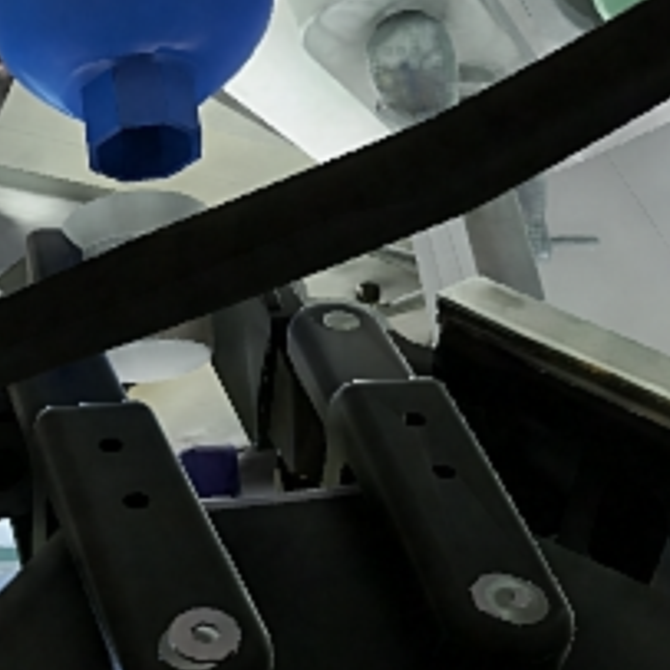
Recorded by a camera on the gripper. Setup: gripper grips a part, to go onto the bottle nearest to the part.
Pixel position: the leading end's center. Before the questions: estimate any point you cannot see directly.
(137, 225)
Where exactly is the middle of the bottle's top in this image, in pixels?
(145, 152)
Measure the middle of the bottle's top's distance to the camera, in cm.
17.1 cm
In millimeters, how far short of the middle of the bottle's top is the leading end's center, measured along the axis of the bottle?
11 mm
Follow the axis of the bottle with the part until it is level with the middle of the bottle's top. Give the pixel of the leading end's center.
(129, 167)
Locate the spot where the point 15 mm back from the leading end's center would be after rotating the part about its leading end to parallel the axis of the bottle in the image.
(147, 311)
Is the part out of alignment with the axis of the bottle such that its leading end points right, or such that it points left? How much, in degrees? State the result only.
0 degrees
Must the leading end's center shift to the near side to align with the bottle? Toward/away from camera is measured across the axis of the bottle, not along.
yes
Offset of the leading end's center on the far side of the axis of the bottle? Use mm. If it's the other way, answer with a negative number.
4
